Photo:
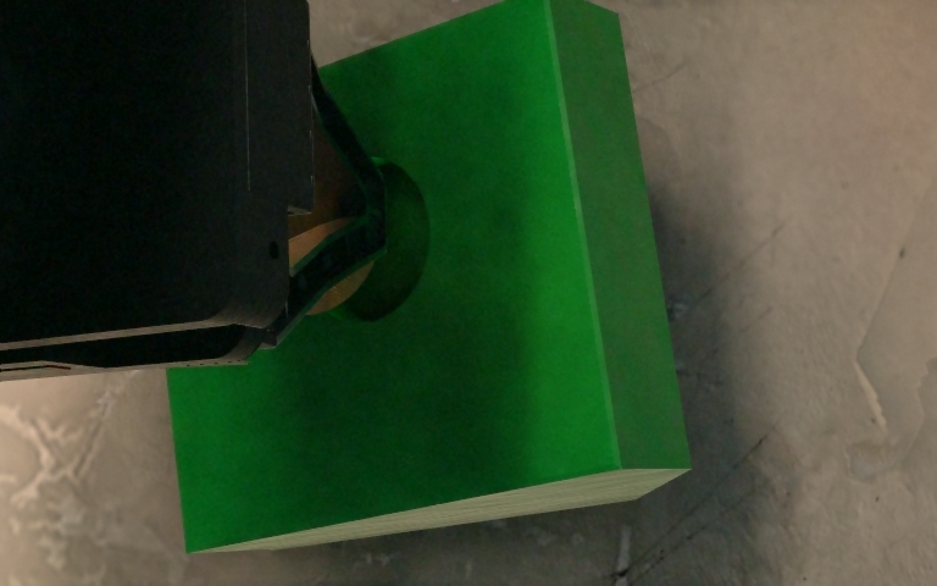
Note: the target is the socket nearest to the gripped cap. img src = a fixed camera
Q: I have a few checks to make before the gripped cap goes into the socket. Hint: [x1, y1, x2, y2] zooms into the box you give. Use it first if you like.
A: [140, 120, 450, 430]
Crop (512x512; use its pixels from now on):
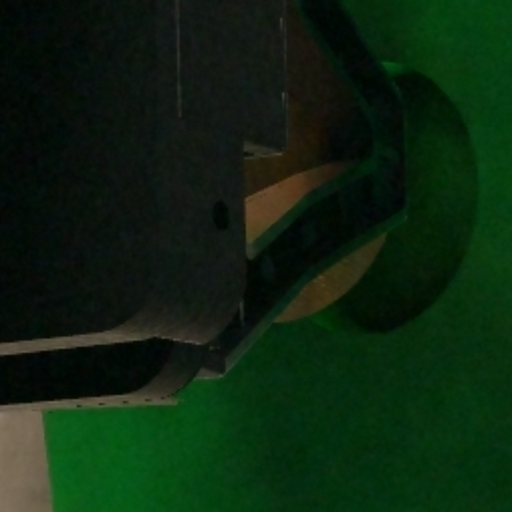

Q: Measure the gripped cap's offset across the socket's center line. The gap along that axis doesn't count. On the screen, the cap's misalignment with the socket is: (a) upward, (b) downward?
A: (b) downward

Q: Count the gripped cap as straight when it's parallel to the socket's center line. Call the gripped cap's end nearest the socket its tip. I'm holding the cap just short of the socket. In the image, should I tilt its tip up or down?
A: Up

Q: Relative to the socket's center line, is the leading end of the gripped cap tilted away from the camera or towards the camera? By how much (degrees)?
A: away, 5°

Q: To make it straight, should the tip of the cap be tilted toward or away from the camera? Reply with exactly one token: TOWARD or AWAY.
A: TOWARD

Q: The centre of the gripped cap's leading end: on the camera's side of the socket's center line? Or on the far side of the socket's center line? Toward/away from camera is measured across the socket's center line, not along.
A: far side

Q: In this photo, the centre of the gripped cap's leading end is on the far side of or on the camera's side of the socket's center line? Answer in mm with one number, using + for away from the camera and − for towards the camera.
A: 7

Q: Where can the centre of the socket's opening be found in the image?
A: [365, 198]

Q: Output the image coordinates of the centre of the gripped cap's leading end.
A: [287, 198]

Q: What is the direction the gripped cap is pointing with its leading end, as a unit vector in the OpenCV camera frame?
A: [0.45, 0.23, 0.86]

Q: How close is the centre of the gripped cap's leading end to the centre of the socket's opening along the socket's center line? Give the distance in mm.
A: 5 mm

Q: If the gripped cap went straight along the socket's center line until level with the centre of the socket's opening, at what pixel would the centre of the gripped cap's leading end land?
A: [314, 202]

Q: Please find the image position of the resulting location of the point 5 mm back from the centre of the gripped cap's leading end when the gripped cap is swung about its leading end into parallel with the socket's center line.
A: [260, 194]
